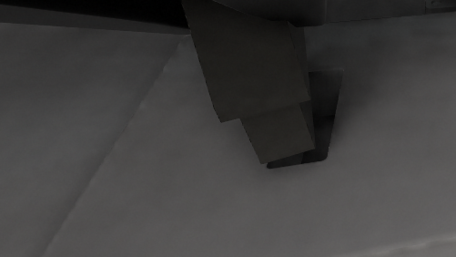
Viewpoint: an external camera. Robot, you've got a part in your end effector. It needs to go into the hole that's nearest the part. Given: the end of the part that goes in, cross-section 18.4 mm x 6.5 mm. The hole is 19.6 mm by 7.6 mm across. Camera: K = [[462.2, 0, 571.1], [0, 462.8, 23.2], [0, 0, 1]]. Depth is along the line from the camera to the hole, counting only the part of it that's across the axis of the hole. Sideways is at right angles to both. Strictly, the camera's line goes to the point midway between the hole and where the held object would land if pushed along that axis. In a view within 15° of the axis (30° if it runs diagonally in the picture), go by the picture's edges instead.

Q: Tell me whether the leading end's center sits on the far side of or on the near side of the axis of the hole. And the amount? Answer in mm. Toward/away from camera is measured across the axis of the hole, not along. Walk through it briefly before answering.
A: Leading end at (287, 112), hole at (309, 112)
Gap along the axis ≈ 1.8 mm
Pushed straight in, it lands at (290, 120)
Its miss has a component of 0.9 px to the near side
Scale that way ≈ 4.39 px/mm
Offset = 0.9 / 4.39 = 0.2 mm
Answer: Near side, 0.2 mm

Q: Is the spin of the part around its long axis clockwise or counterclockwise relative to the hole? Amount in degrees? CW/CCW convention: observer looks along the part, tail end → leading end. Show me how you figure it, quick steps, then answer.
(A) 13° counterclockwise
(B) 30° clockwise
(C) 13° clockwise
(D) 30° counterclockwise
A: Across its leading end, its midline runs from (261, 118) to (311, 105)
Matched to the hole, that would run from (262, 115) to (311, 109)
So it's rolled about 13° counterclockwise
Answer: A

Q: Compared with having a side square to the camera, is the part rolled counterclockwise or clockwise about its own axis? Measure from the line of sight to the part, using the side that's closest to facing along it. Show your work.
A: Across its leading end, its midline runs from (261, 118) to (311, 105)
Square to the camera, that would run from (262, 121) to (310, 103)
So it's rolled about 10° clockwise
Answer: Clockwise

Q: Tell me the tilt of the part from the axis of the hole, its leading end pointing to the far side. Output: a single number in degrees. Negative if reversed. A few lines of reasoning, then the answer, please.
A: If it were straight, the part would be seen about 49° from end-on
It's seen about 51° from end-on
Its tail end leans 51 - 49 = 2° to the far side, so its leading end points to the near side
Answer: -2

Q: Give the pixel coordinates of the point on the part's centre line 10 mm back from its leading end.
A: (266, 58)

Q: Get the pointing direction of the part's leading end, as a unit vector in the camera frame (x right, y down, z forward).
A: [-0.06, 0.84, 0.55]

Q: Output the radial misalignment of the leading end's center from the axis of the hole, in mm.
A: 2.7 mm
